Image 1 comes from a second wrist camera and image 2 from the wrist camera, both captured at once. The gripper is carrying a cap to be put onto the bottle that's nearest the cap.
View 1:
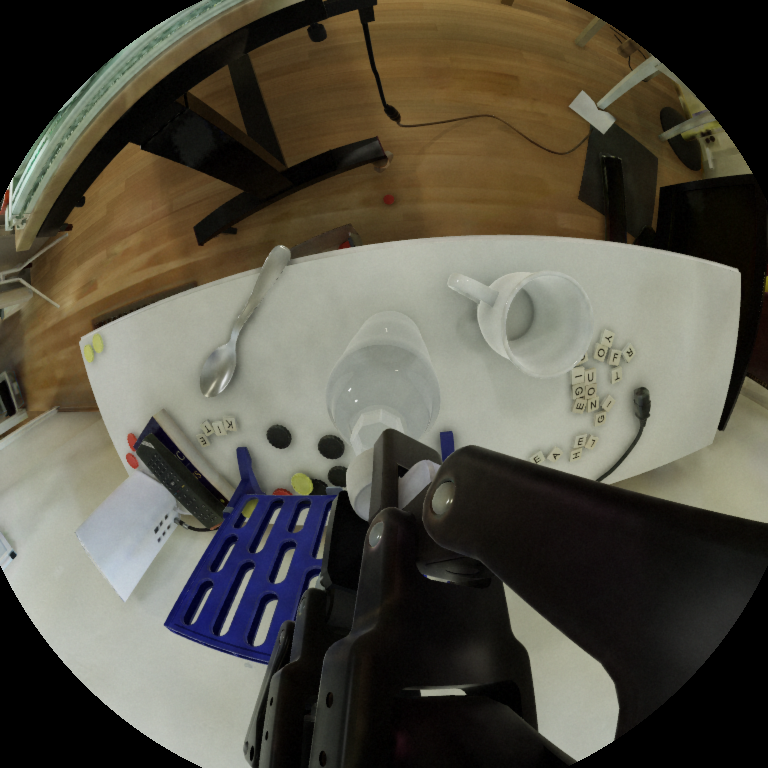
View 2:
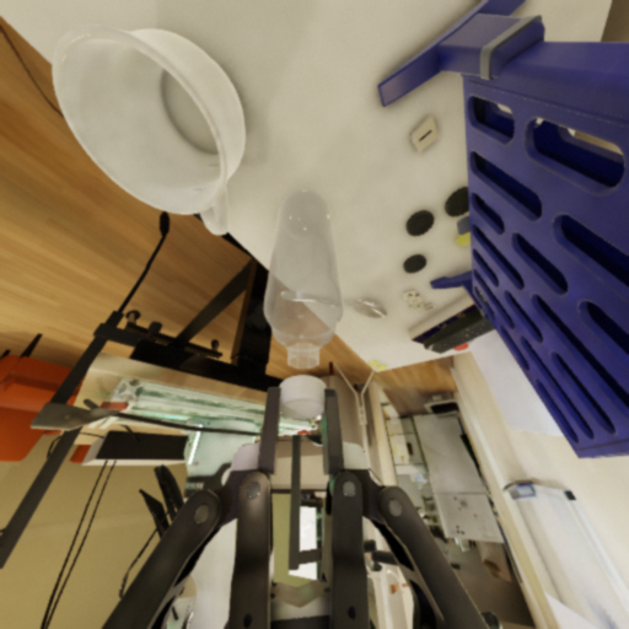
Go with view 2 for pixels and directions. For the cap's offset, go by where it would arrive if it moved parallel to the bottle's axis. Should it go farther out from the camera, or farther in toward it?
Farther out from the camera, 4 mm.

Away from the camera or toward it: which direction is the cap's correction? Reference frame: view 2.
Away from the camera.

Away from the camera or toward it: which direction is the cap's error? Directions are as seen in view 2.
Toward the camera.

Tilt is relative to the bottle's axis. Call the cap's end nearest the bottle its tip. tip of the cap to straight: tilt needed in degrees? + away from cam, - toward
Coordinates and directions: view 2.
-13°

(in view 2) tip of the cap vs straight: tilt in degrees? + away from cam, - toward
+13°

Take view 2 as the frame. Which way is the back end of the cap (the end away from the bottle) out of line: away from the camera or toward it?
Toward it
